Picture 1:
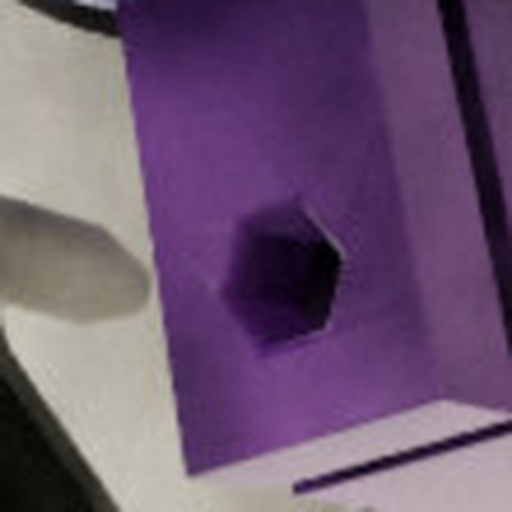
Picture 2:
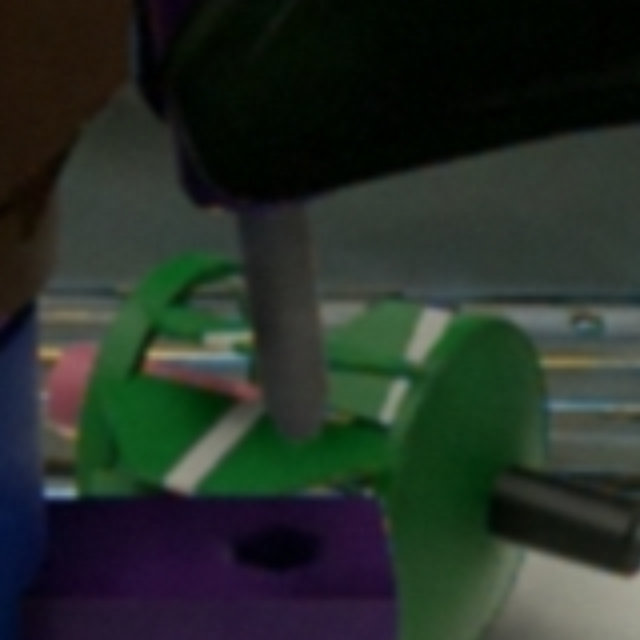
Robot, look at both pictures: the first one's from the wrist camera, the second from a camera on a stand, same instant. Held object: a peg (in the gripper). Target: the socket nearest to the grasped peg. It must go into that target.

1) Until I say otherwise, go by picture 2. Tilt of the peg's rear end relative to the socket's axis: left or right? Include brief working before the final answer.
Leading end at (300, 434)
20 mm back along its center line: (273, 221)
If it were straight, that would be at (300, 210)
The difference has a component of 27.3 px left
At about 12.18 px/mm, that's 27.3 / 12.18 = 2.2 mm
Its rear end leans asin(2.2 / 20) = 6° that way, so its leading end points right
Answer: left

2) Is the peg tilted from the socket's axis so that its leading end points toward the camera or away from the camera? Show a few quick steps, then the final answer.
If it were straight, the peg would be seen about 66° from end-on
It's seen about 60° from end-on
Its rear end leans 66 - 60 = 6° toward the camera, so its leading end points away from the camera
Answer: away

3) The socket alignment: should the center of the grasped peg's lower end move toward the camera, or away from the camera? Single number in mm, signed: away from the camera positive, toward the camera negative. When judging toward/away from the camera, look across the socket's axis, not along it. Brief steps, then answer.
Picture 2: leading end at (300, 434), socket at (274, 544)
Picture 1: leading end at (137, 290), socket at (279, 275)
Let g be the gap along the axis, d the offset away from picture 2's camera, and s the offset to the right in picture 2
s ≈ 2.2 mm
In picture 2 it looks 9.2 mm out along the axis: 0.89 g + 0.45 d = 9.2
In picture 1 it looks 7.7 mm out along the axis: 0.66 g - 0.69 d - 0.3 s = 7.7
Solving: g = 11.1 mm, d = -1.5 mm
Answer: 1.5

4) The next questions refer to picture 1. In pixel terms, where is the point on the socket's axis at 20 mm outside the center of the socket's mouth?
(43, 221)

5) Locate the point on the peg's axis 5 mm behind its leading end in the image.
(70, 270)

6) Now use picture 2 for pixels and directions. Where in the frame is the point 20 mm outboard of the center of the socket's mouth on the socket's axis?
(273, 329)

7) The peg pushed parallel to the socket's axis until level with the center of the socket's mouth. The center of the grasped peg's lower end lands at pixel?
(301, 553)

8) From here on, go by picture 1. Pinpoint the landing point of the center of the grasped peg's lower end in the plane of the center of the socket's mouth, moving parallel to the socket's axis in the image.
(265, 317)

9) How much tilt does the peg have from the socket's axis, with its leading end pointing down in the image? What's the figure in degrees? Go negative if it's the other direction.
4

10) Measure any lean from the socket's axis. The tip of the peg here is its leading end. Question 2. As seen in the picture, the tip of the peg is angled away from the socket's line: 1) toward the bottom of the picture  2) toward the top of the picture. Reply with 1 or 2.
1
